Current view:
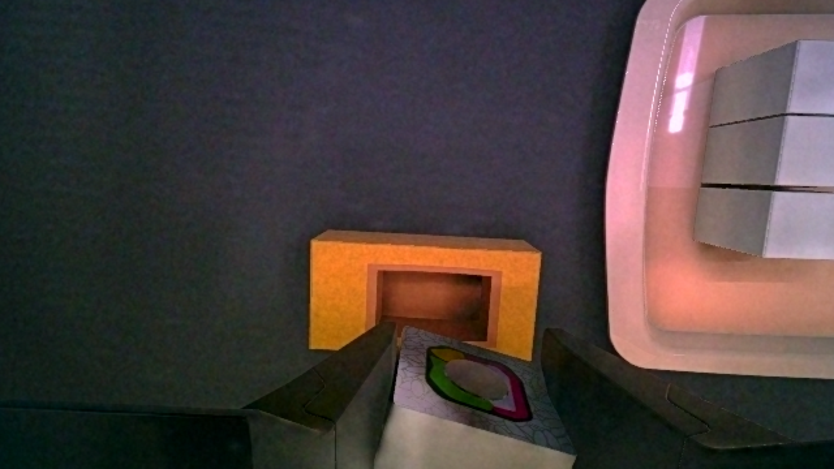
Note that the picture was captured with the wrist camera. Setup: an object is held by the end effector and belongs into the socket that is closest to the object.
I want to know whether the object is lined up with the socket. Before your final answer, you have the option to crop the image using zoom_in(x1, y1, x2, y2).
zoom_in(260, 139, 590, 469)
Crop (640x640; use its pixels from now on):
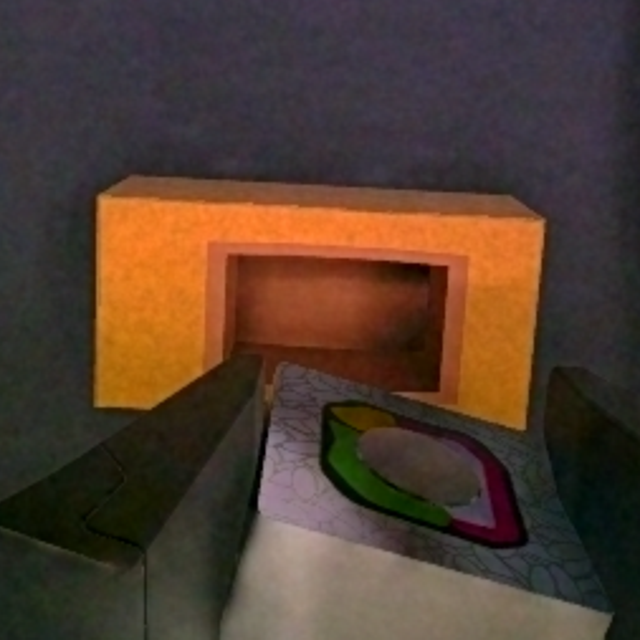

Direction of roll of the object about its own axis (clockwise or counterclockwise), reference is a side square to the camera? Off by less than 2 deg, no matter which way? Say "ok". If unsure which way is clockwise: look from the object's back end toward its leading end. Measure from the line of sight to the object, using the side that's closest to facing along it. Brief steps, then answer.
Across its leading end, its midline runs from (258, 425) to (503, 495)
Square to the camera, that would run from (254, 473) to (510, 447)
So it's rolled about 24° clockwise
Answer: Clockwise

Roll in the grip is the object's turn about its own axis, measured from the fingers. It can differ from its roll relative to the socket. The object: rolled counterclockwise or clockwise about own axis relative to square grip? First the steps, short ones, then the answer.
Across its leading end, its midline runs from (258, 425) to (503, 495)
Square in the fingers, that would run from (253, 455) to (510, 466)
So it's rolled about 15° clockwise
Answer: Clockwise

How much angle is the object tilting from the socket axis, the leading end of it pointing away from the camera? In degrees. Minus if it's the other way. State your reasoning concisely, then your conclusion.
Leading end at (381, 460)
30 mm back along its center line: (398, 603)
If it were straight, that would be at (402, 591)
The difference has a component of 11.7 px away from the camera
At about 8.31 px/mm, that's 11.7 / 8.31 = 1.4 mm
Its back end leans asin(1.4 / 30) = 3° that way, so its leading end points toward the camera
Answer: -3

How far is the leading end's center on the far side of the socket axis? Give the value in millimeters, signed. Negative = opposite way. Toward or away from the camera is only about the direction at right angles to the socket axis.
+10.5

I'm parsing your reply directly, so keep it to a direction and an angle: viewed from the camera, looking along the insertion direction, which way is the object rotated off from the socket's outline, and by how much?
clockwise 14°

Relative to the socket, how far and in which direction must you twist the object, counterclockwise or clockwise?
Twist it 14° counterclockwise.

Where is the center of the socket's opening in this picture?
(333, 324)

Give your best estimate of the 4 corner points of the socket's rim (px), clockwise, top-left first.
(226, 251), (449, 263), (438, 395), (221, 382)

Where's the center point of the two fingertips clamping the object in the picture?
(394, 398)

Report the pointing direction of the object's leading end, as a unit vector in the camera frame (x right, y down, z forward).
[0.03, -0.19, 0.98]

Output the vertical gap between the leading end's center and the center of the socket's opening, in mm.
33.6 mm

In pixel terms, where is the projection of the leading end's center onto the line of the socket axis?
(337, 396)

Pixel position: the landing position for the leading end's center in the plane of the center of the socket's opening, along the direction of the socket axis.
(368, 374)
